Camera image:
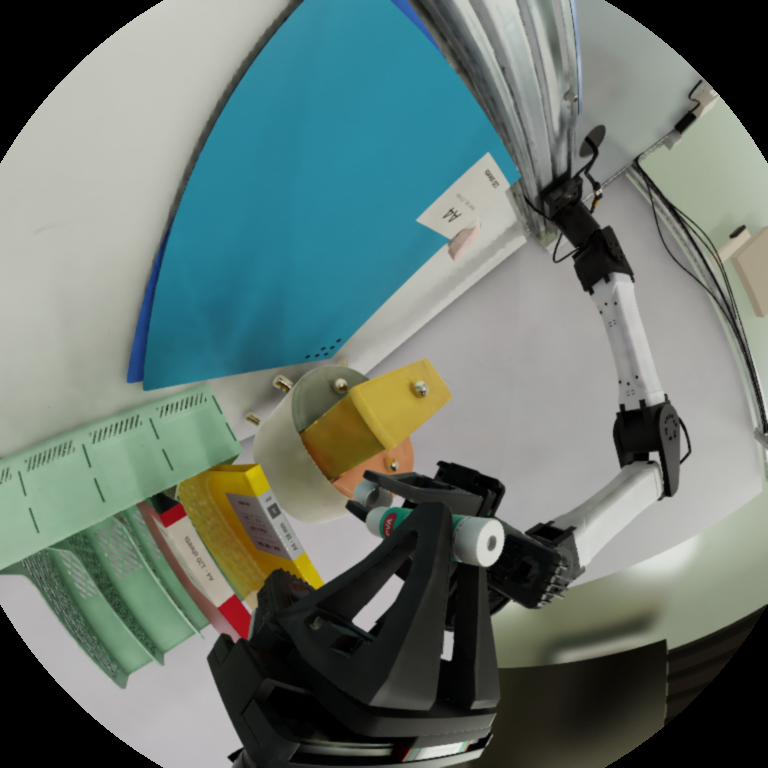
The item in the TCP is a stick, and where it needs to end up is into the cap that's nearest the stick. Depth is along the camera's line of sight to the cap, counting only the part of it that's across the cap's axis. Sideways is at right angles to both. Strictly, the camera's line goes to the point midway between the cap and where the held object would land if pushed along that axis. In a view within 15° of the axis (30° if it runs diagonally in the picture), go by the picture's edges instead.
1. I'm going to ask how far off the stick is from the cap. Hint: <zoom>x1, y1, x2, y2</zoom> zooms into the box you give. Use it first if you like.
<zoom>310, 450, 410, 550</zoom>
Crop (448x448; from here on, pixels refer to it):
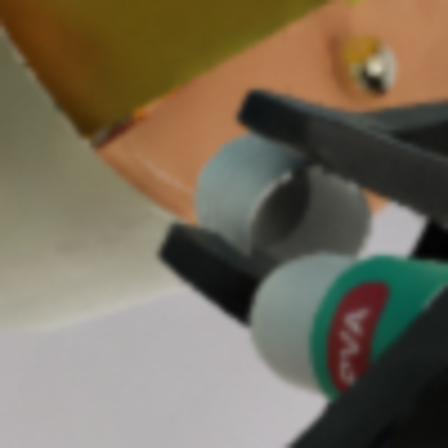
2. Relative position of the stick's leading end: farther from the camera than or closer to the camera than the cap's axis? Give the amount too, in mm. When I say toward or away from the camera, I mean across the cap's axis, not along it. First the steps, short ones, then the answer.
Leading end at (300,317), cap at (308,232)
Gap along the axis ≈ 18.5 mm
Pushed straight in, it lands at (244,270)
Its miss has a component of 26.6 px closer to the camera
Scale that way ≈ 6.3 px/mm
Offset = 26.6 / 6.3 = 4.2 mm
Final answer: 4.2 mm closer
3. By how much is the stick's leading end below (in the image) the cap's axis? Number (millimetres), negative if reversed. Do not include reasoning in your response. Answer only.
9.6
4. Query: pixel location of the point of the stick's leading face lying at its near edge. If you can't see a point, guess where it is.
(256,285)
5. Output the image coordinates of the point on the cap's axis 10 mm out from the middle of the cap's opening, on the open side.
(340,255)
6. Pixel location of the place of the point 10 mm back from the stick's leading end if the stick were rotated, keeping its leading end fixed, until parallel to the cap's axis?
(334,346)
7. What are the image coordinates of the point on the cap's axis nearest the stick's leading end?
(369,275)
